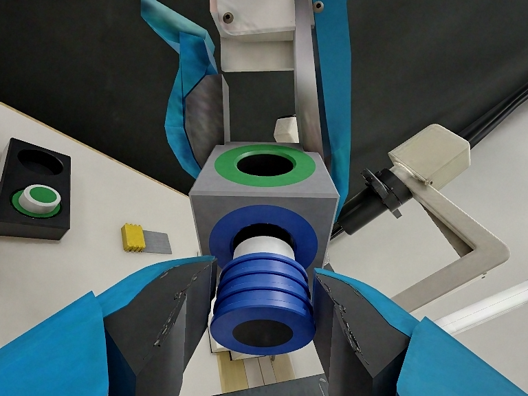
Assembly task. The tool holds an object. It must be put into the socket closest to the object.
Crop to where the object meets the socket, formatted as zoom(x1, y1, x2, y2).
zoom(190, 180, 360, 350)
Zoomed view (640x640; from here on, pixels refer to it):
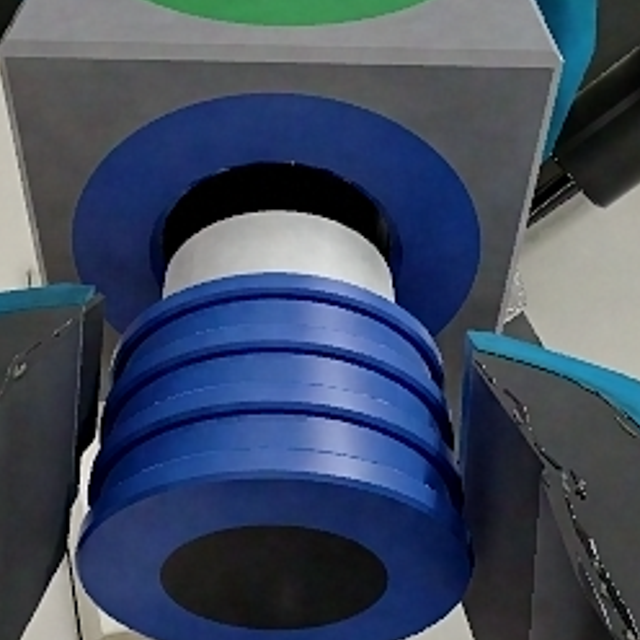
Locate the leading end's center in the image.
[278, 286]
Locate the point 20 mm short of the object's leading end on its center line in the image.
[276, 415]
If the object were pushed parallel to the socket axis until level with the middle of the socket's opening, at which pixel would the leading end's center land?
[278, 272]
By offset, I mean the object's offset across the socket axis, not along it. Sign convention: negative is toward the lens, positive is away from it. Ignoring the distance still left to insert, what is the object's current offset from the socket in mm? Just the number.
2.6
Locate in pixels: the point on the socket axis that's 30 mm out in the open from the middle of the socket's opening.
[270, 453]
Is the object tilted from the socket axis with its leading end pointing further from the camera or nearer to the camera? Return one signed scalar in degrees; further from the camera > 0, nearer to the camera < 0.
-3
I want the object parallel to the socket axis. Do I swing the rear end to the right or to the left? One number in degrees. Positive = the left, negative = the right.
0
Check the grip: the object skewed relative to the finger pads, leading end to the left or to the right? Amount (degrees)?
1° left
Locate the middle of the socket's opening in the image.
[275, 259]
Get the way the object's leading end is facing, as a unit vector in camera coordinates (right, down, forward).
[0.01, -0.59, 0.81]
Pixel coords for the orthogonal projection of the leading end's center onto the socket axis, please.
[274, 273]
